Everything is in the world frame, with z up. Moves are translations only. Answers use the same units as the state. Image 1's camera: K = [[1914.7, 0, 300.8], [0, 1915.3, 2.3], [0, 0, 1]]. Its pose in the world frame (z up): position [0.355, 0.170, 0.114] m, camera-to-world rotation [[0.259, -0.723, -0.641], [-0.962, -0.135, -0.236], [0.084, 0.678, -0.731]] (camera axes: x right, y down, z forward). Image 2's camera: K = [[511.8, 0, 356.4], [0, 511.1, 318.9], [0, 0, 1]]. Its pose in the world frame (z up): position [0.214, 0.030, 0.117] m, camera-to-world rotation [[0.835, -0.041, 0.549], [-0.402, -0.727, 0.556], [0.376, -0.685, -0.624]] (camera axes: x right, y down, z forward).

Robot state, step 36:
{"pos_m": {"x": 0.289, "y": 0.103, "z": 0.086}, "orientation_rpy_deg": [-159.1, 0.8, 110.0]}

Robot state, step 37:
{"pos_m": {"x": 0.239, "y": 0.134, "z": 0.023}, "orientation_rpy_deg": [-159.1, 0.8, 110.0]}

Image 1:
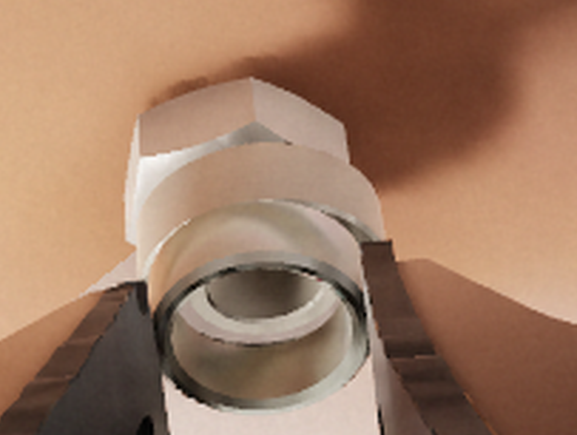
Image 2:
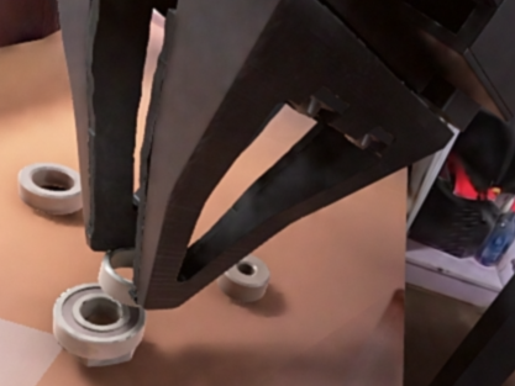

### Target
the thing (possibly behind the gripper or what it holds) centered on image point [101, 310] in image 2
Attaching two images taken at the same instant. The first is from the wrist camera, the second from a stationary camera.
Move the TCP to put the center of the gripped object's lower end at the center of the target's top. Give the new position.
{"x": 0.231, "y": 0.131, "z": 0.017}

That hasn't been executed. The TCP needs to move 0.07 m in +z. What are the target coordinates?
{"x": 0.239, "y": 0.134, "z": 0.093}
